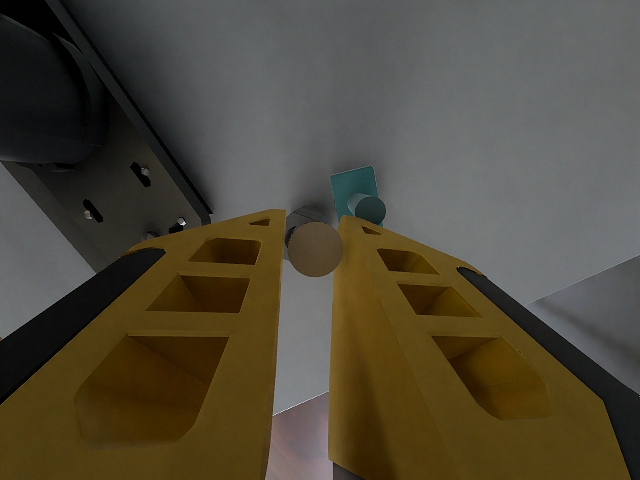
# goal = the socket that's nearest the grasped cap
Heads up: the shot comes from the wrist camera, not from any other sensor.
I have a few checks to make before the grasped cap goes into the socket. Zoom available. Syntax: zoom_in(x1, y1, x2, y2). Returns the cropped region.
zoom_in(240, 200, 340, 300)
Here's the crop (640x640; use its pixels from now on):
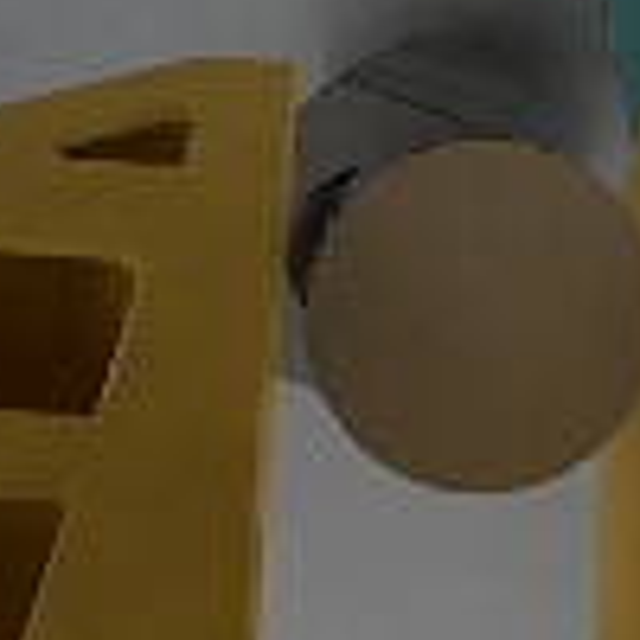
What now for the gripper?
Tilt the grasped cap's rear end 11° to the left and 8° toward the bottom of the picture, pivoting on its leading end. Shift the grasped cap 3.1 mm to the left and 2.0 mm toward the bottom of the picture. Then push it straight in.
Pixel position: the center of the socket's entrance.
[375, 257]
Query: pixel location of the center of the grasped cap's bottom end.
[413, 237]
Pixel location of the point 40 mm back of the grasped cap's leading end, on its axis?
[473, 304]
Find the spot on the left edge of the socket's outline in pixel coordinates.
[283, 255]
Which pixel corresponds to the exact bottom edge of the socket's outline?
[377, 346]
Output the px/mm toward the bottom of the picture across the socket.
13.0
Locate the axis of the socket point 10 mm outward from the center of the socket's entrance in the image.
[352, 291]
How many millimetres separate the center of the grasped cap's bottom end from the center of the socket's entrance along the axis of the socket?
2.0 mm
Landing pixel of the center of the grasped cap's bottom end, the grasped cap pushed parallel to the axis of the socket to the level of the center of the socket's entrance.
[416, 230]
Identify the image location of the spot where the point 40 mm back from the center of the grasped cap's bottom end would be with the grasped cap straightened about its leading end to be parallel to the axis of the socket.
[296, 436]
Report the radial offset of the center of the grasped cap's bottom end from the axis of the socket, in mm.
3.7 mm
